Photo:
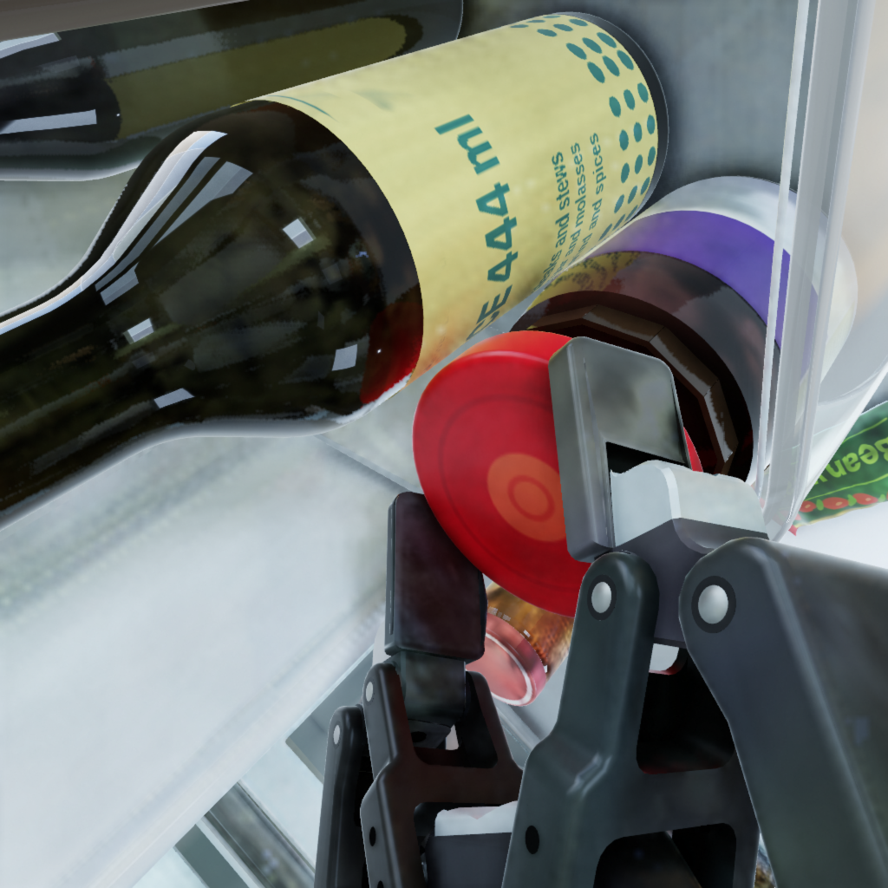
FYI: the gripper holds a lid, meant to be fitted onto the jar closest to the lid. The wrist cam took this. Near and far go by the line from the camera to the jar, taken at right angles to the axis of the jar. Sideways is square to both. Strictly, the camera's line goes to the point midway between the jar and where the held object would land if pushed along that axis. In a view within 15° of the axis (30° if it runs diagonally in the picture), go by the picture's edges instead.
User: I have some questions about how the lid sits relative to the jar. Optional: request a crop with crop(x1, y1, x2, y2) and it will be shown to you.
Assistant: crop(360, 190, 830, 660)
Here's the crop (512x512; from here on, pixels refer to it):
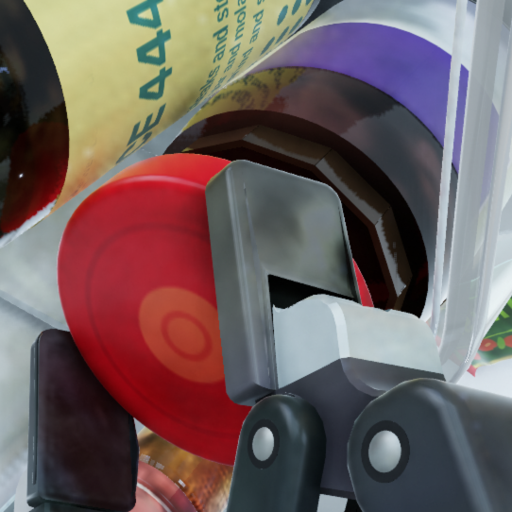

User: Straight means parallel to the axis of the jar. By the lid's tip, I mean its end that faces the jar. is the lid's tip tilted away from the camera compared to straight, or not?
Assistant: yes

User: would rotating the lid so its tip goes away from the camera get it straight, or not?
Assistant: no
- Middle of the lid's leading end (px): (214, 306)
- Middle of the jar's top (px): (256, 269)
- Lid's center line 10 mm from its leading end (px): (188, 333)
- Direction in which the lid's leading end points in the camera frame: [0.59, -0.48, 0.65]
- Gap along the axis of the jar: 1.5 cm
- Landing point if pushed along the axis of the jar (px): (254, 267)
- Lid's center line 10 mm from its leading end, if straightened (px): (186, 334)
